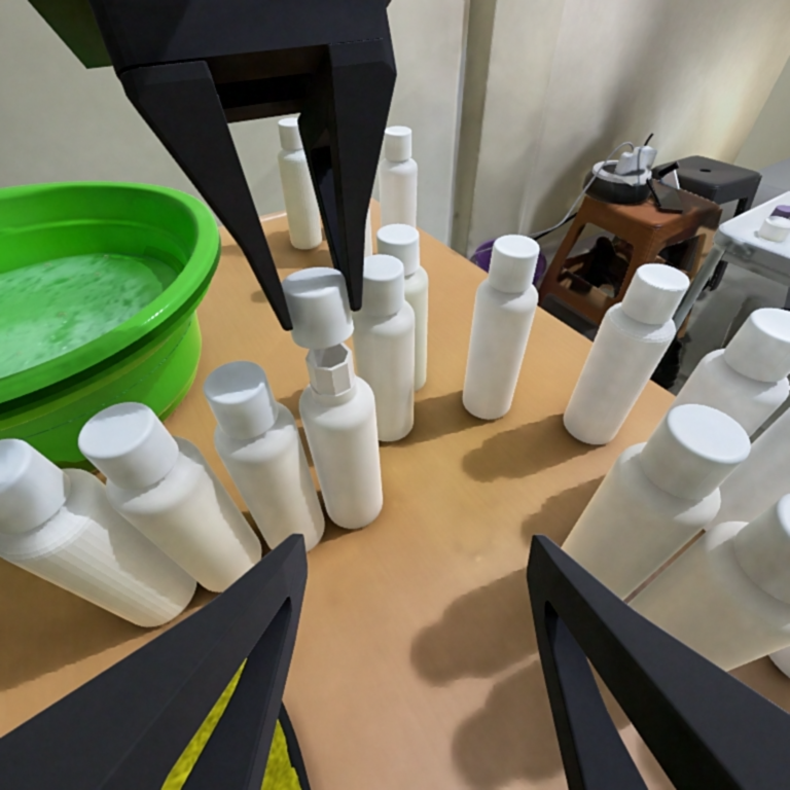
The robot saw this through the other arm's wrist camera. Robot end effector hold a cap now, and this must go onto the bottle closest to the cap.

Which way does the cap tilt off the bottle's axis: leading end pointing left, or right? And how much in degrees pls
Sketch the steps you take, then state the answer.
Leading end at (323, 332)
20 mm back along its center line: (313, 287)
If it were straight, that would be at (315, 290)
The difference has a component of 1.8 px left
At about 2.68 px/mm, that's 1.8 / 2.68 = 0.7 mm
Its back end leans asin(0.7 / 20) = 2° that way, so its leading end points right
Final answer: 2° right
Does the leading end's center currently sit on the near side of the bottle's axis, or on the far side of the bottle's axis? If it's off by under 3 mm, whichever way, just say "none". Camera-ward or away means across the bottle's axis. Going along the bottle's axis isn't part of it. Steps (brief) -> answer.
Leading end at (323, 332), bottle at (328, 355)
Gap along the axis ≈ 12.5 mm
Pushed straight on, it lands at (327, 355)
Its miss has a component of 0.3 px to the near side
Scale that way ≈ 1.51 px/mm
Offset = 0.3 / 1.51 = 0.2 mm
Final answer: none
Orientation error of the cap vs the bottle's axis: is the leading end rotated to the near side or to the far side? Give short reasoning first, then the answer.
If it were straight, the cap would be seen about 53° from end-on
It's seen about 60° from end-on
Its back end leans 60 - 53 = 7° to the far side, so its leading end points to the near side
Final answer: near side
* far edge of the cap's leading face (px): (320, 317)
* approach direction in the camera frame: [0.02, 0.69, 0.73]
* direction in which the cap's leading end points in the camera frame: [0.08, 0.76, 0.64]
